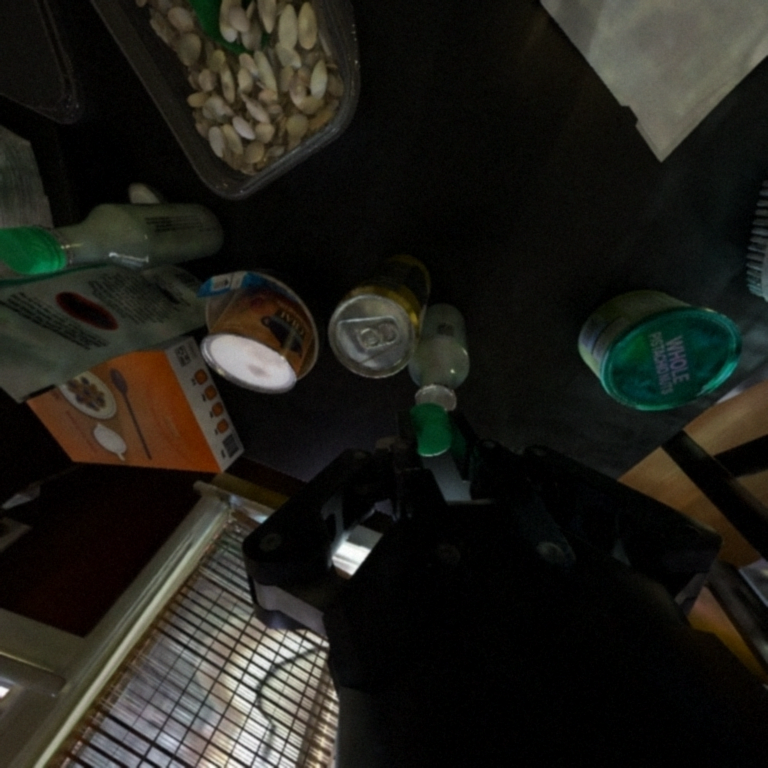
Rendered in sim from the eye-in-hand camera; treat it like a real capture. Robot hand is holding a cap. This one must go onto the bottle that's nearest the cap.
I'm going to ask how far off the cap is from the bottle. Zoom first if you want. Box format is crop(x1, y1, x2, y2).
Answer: crop(380, 360, 480, 460)
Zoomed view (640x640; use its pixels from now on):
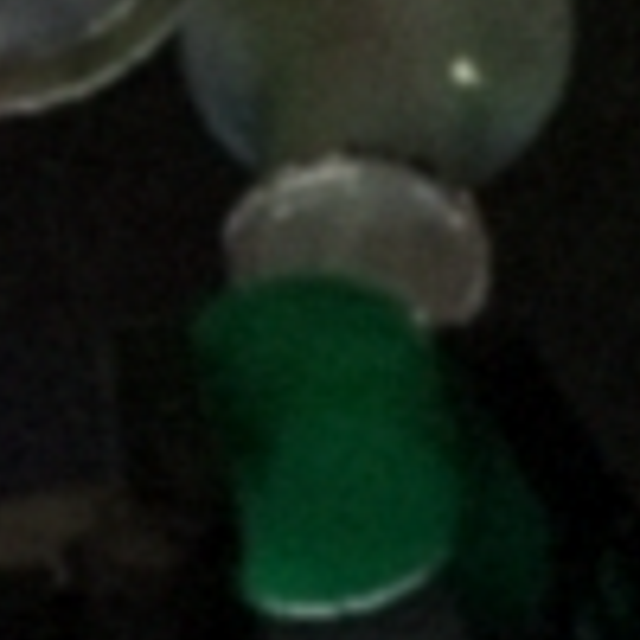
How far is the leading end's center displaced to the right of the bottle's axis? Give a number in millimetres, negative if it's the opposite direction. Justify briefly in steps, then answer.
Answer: Leading end at (297, 377), bottle at (347, 361)
Gap along the axis ≈ 4.4 mm
Pushed straight on, it lands at (300, 349)
Its miss has a component of 48.4 px to the left
Scale that way ≈ 10.66 px/mm
Offset = 48.4 / 10.66 = 4.5 mm
Answer: -4.5
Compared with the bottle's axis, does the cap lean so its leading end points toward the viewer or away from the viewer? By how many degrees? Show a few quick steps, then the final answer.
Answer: Leading end at (297, 377)
10 mm back along its center line: (313, 450)
If it were straight, that would be at (289, 446)
The difference has a component of 3.3 px away from the viewer
At about 8.75 px/mm, that's 3.3 / 8.75 = 0.4 mm
Its back end leans asin(0.4 / 10) = 2° that way, so its leading end points toward the viewer
Answer: toward, 2°
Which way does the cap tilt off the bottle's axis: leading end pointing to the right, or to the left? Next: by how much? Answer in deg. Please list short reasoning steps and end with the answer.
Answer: Leading end at (297, 377)
10 mm back along its center line: (313, 450)
If it were straight, that would be at (289, 446)
The difference has a component of 23.8 px to the right
At about 11.39 px/mm, that's 23.8 / 11.39 = 2.1 mm
Its back end leans asin(2.1 / 10) = 12° that way, so its leading end points to the left
Answer: left, 12°
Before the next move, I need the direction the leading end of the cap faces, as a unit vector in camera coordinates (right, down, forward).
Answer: [-0.02, -0.55, 0.83]
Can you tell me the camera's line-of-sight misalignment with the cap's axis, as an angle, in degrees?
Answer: 41°
